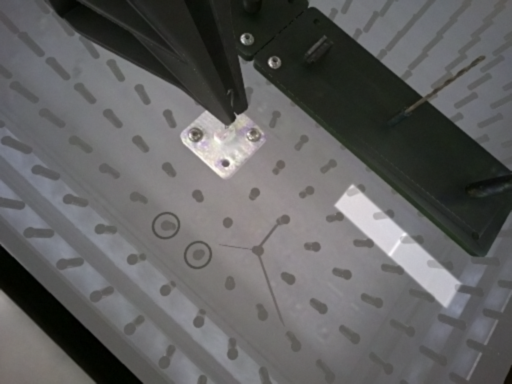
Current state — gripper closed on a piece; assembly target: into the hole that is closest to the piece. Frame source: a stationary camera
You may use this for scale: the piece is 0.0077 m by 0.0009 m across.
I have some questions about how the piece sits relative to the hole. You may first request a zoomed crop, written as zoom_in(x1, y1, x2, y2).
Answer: zoom_in(180, 80, 280, 180)
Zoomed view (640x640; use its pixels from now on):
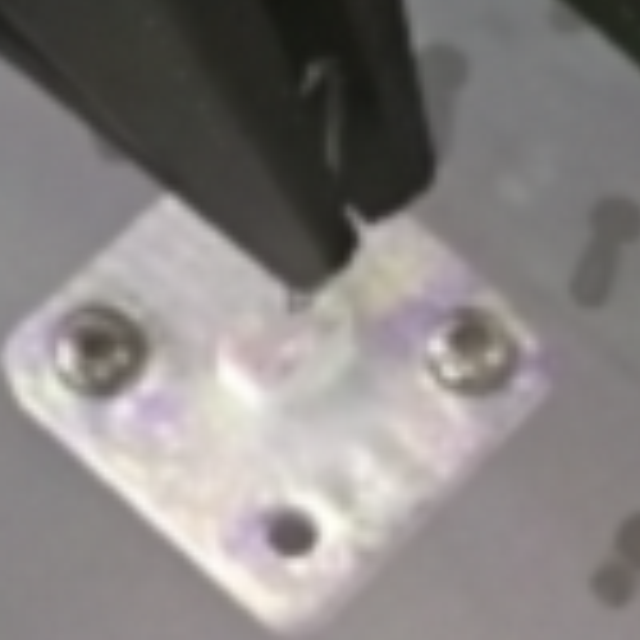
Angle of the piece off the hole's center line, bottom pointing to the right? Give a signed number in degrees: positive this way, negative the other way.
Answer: 0
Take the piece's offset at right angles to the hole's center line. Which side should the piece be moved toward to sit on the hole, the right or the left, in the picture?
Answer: left
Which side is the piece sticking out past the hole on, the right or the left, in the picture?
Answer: right
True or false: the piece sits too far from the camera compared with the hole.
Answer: True
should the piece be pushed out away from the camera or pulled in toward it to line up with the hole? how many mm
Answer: pulled in toward the camera, 2.0 mm
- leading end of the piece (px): (313, 297)
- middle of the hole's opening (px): (285, 326)
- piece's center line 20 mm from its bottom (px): (314, 181)
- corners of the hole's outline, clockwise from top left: (239, 353), (312, 283), (330, 299), (257, 369)
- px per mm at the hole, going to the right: 10.9
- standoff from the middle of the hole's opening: 0.19 cm
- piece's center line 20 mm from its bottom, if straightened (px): (316, 178)
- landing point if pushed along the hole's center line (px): (313, 307)
